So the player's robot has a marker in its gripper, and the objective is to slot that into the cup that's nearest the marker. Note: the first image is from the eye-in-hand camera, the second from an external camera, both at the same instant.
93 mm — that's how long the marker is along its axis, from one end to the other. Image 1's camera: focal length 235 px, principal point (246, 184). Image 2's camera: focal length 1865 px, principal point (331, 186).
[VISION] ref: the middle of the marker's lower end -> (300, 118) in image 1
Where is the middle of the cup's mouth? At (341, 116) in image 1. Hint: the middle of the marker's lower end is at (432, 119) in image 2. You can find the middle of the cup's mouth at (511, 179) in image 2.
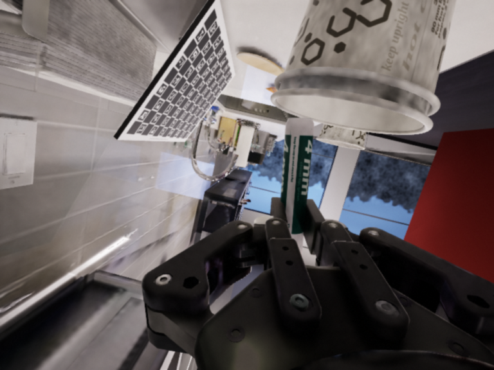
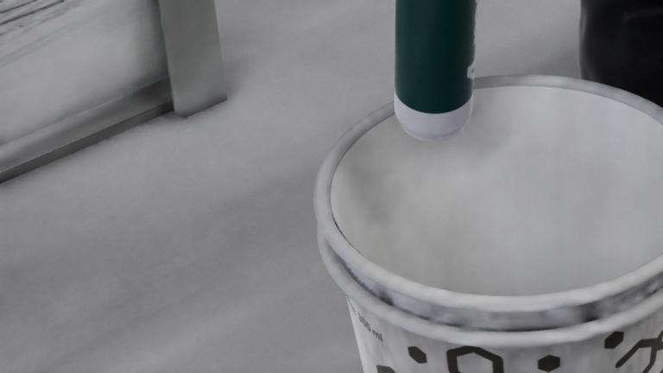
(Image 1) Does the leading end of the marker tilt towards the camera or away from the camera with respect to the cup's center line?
towards
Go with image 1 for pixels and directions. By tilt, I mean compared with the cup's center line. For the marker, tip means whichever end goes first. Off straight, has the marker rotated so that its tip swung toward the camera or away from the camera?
Toward the camera
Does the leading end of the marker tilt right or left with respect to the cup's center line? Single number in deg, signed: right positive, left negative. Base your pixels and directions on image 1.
-10
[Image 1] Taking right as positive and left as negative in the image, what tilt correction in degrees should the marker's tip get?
10°
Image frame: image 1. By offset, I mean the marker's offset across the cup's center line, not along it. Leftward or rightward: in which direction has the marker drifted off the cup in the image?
Leftward
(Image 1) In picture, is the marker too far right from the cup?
No
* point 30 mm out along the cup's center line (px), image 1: (327, 164)
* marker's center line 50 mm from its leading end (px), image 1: (293, 195)
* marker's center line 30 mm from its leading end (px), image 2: (435, 20)
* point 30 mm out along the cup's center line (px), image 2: (508, 64)
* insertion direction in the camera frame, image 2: [0.08, 0.82, 0.57]
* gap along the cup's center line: 6.0 mm
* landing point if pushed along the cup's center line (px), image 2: (434, 141)
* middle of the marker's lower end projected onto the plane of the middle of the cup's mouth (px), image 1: (302, 108)
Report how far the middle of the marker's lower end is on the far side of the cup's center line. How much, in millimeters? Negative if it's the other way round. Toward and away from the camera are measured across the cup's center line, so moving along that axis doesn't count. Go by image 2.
16.7
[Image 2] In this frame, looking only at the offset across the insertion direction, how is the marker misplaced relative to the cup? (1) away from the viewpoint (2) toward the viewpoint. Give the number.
1
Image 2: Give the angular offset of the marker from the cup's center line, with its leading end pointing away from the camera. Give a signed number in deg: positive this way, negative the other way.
11
